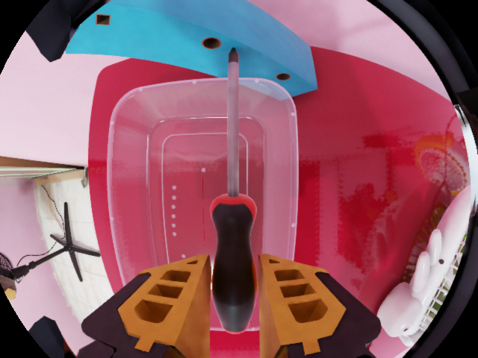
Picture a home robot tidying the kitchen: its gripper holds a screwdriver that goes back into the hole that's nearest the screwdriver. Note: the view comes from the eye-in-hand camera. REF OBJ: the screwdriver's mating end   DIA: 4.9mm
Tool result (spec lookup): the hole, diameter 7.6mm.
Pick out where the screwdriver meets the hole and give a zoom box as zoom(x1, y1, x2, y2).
zoom(190, 20, 290, 120)
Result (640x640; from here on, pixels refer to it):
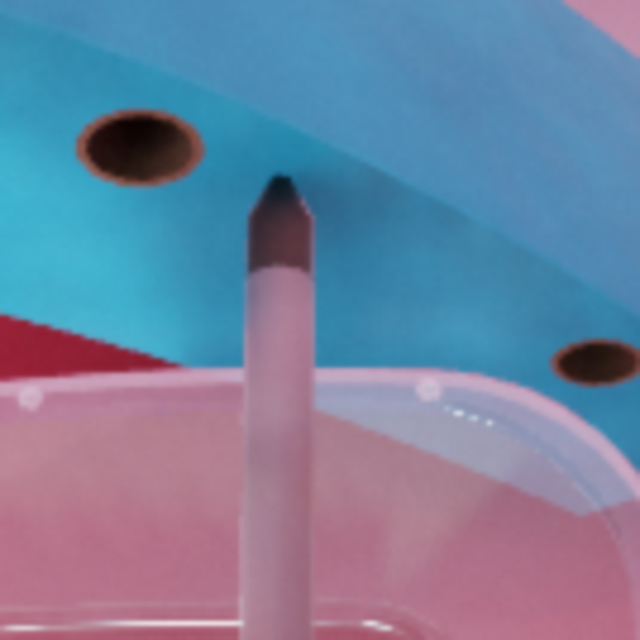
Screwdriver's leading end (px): (280, 177)
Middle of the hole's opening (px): (139, 149)
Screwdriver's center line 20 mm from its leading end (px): (278, 417)
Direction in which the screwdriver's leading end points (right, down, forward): [0.00, -0.99, -0.15]

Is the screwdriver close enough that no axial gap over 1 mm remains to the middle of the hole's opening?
Yes
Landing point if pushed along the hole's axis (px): (280, 171)

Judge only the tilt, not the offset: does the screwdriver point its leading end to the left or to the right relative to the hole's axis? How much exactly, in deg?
Left, 1°

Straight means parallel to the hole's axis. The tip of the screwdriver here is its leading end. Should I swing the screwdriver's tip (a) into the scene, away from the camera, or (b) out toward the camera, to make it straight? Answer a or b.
a

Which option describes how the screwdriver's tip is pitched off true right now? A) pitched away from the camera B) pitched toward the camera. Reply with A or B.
B

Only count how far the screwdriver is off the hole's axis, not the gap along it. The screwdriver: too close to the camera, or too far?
Too far

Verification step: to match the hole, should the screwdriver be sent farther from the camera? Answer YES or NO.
NO
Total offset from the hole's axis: 10.3 mm
